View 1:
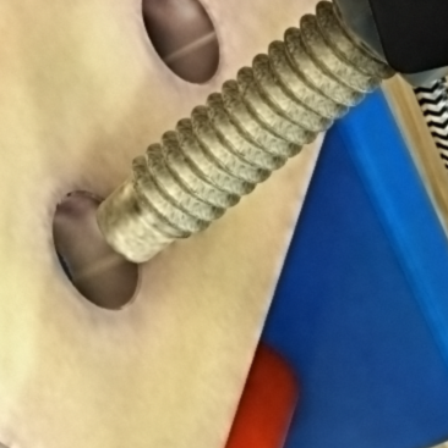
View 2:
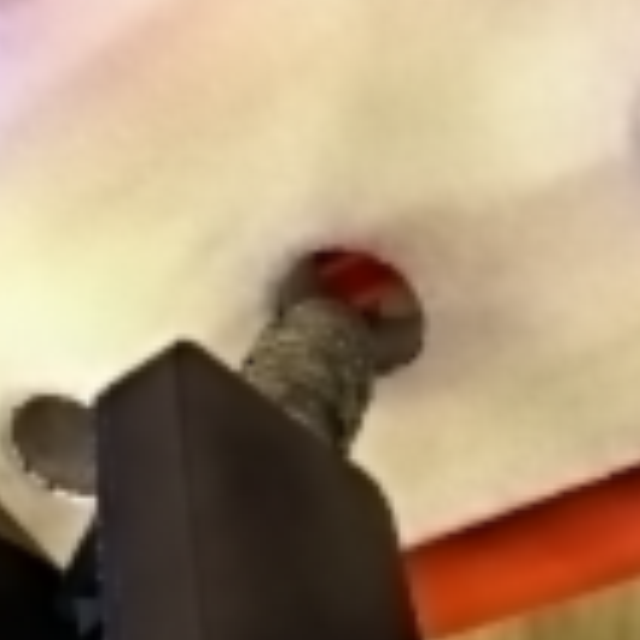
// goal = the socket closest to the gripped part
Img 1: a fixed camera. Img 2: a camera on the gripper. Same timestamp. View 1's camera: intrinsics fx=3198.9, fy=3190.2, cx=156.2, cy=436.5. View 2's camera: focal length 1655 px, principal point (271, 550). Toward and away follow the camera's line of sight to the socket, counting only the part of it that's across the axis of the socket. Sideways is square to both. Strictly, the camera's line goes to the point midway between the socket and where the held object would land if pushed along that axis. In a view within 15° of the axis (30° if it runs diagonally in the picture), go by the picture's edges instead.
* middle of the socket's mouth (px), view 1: (97, 250)
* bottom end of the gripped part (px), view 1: (119, 235)
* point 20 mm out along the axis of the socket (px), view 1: (224, 187)
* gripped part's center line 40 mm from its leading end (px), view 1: (371, 25)
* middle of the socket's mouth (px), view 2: (349, 314)
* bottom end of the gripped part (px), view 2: (329, 336)
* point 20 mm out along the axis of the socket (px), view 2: (278, 444)
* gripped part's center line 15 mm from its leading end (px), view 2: (297, 404)
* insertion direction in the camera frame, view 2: [0.33, -0.65, 0.68]
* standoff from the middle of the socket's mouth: 4 mm
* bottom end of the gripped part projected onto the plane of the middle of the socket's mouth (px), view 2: (343, 311)
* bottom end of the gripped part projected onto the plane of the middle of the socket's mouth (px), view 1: (93, 248)

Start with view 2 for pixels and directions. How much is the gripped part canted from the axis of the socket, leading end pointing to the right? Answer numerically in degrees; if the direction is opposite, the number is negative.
-2

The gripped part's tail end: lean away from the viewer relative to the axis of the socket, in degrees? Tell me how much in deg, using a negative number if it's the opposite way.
-15

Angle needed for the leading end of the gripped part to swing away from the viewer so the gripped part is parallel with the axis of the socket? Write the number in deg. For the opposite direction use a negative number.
-15

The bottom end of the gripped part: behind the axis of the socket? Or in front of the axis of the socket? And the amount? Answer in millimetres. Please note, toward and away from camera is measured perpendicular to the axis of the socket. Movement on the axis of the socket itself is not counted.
0 mm

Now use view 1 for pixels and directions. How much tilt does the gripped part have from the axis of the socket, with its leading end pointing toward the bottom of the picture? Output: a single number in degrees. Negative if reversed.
12

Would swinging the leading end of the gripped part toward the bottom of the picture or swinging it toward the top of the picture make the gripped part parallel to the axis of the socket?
up

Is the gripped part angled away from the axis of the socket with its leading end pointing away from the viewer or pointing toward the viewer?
toward

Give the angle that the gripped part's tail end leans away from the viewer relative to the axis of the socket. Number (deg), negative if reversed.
9
